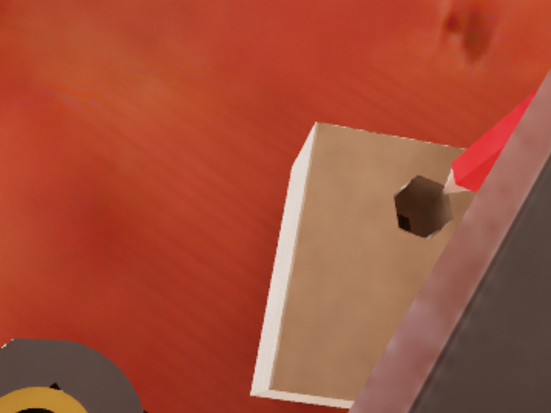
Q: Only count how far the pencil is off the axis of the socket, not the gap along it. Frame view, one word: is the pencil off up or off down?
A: up
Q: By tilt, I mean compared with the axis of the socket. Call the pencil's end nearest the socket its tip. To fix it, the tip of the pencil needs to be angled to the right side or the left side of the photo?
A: It needs to be angled to the right side.
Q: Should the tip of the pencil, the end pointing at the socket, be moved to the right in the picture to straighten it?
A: Yes
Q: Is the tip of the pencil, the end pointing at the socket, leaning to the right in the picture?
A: No
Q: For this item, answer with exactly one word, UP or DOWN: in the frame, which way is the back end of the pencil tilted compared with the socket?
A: UP
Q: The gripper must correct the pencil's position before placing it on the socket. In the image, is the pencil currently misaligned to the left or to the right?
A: To the right
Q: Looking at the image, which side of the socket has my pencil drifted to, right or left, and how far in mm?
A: Right, 3.2 mm
